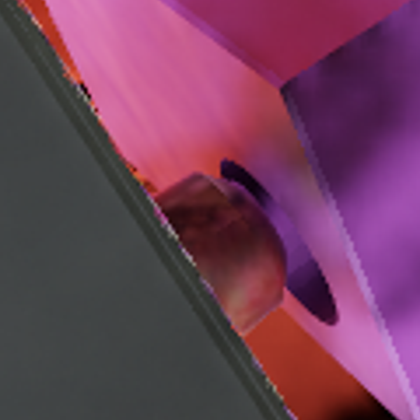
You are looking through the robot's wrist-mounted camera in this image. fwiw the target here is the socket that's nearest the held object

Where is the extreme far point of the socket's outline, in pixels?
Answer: [260, 253]

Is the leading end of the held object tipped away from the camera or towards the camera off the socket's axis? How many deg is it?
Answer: towards, 1 deg

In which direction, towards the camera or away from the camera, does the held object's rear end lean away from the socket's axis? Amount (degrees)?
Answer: away, 1 deg

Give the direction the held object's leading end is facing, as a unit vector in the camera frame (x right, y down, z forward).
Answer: [0.84, -0.52, 0.16]

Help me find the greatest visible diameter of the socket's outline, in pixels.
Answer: 200 px

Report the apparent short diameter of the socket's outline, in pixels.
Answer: 43 px

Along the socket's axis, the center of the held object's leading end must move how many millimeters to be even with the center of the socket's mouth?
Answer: 0 mm

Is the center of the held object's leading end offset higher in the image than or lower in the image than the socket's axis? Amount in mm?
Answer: higher, 2 mm

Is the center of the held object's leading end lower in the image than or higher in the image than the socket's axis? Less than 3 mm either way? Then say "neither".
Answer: neither

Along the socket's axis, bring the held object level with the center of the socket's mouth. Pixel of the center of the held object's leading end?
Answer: [267, 217]

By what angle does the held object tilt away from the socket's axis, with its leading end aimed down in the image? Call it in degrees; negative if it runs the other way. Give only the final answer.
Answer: 0

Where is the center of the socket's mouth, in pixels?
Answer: [277, 242]

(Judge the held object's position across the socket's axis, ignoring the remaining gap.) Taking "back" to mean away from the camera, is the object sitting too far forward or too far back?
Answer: too far forward

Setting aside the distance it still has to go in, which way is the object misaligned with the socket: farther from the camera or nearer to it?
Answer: Nearer

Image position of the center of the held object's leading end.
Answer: [266, 218]
